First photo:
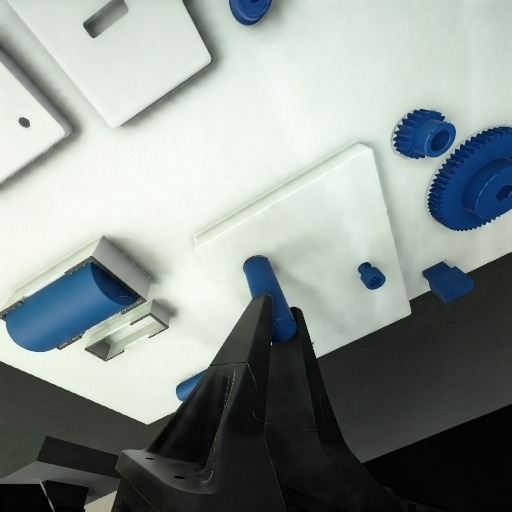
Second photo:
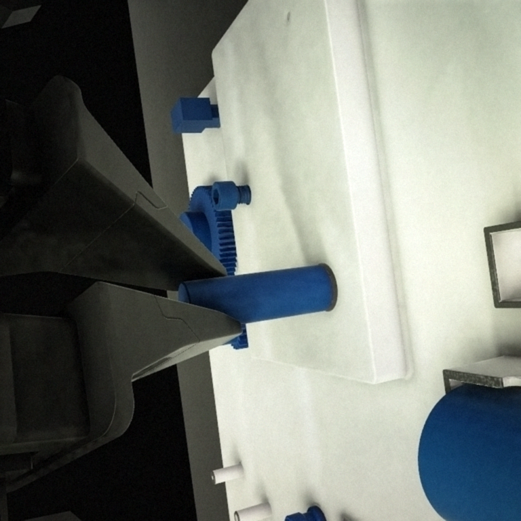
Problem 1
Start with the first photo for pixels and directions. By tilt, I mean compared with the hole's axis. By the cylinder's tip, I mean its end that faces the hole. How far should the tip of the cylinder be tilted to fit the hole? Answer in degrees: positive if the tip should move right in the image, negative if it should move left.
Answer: +2°
